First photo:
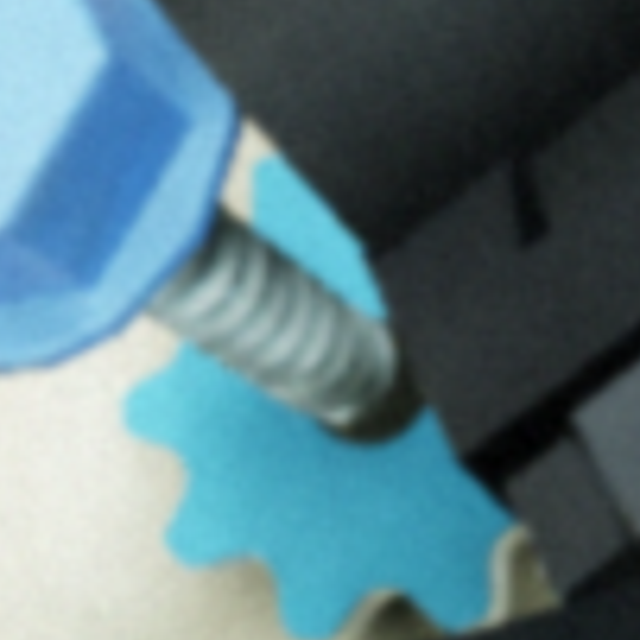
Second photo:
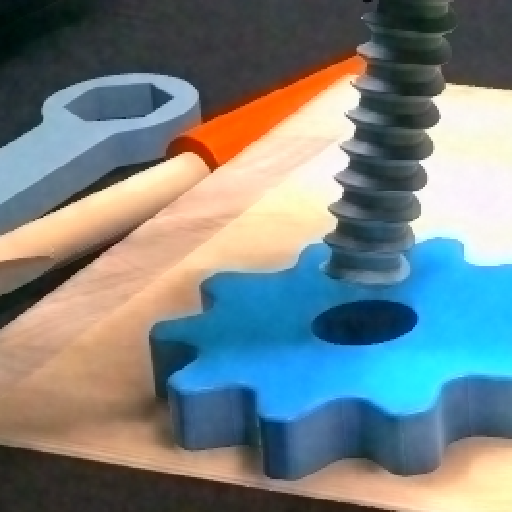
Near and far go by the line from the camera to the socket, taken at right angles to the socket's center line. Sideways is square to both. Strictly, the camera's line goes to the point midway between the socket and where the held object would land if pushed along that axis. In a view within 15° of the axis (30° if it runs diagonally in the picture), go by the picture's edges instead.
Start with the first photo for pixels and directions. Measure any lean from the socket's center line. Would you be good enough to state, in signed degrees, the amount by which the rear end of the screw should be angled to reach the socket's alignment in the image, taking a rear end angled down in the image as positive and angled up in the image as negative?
+4°
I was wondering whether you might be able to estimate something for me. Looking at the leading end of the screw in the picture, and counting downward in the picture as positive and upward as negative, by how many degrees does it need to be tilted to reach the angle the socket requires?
-4°
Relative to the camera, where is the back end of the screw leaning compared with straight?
Away from the camera
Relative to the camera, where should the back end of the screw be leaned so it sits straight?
Toward the camera
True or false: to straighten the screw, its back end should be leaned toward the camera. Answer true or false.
true
